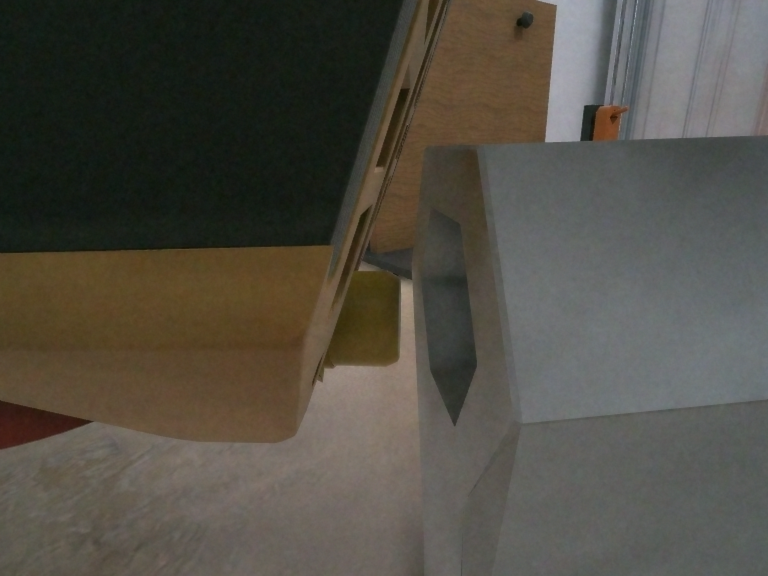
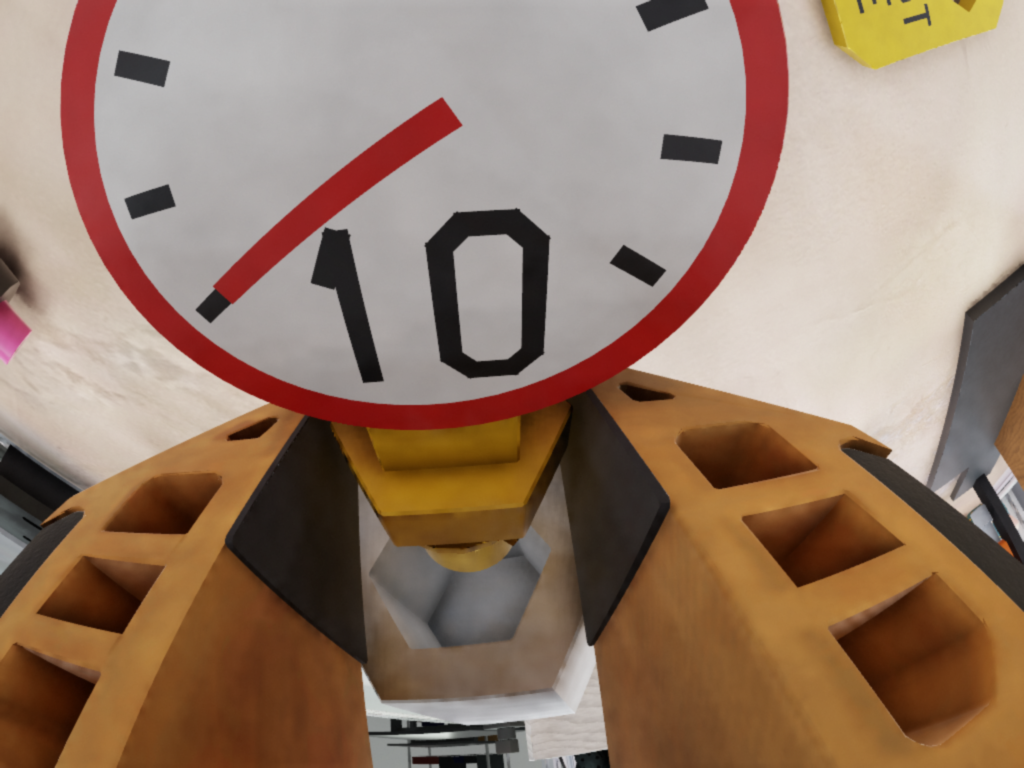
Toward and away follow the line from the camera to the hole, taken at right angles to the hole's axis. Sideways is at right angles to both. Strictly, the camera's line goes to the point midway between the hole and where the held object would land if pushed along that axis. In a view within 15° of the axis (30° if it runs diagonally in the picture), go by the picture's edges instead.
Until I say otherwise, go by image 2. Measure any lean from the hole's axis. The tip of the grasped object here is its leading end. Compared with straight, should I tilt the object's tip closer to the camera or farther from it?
Closer to the camera.

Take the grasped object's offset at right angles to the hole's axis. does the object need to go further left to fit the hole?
yes

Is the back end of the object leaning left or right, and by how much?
Right, 8°

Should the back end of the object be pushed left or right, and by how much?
Left, 8°
